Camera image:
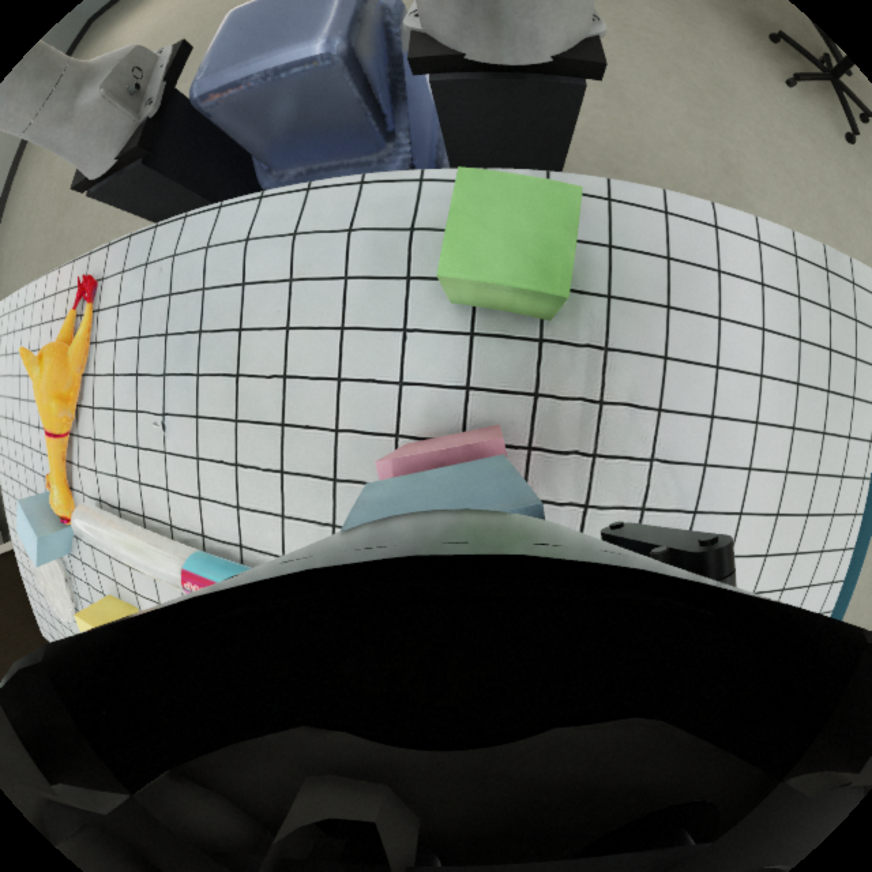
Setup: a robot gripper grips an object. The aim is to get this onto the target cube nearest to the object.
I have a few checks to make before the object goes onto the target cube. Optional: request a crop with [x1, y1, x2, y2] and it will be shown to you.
[310, 380, 590, 660]
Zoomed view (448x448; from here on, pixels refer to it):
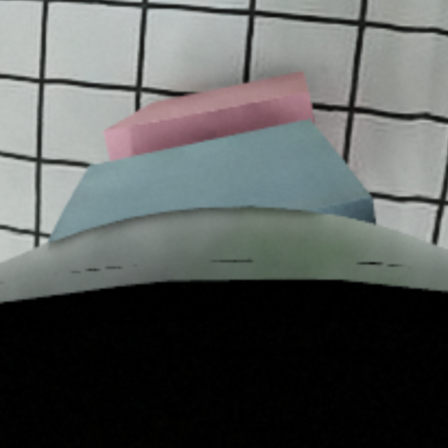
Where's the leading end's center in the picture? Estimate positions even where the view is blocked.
[220, 245]
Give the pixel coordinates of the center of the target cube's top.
[224, 211]
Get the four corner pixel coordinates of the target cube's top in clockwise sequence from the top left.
[101, 130], [309, 90], [344, 286], [148, 314]
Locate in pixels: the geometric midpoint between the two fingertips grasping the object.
[228, 307]
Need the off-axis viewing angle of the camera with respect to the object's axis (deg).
25°
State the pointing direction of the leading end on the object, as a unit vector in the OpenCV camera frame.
[-0.01, -0.18, 0.98]
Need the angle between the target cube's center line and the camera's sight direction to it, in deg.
19°
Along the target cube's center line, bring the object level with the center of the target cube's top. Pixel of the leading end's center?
[225, 231]
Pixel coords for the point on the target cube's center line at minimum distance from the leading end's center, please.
[219, 223]
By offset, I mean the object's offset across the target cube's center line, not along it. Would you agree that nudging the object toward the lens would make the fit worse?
No
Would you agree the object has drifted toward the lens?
No
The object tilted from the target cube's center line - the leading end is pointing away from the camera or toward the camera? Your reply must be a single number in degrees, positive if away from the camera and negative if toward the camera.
0
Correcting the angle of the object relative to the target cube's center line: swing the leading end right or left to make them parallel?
Right
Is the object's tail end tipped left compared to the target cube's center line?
No
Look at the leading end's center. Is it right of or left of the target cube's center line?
Right
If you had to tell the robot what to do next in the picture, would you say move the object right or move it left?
I'd say move it left.
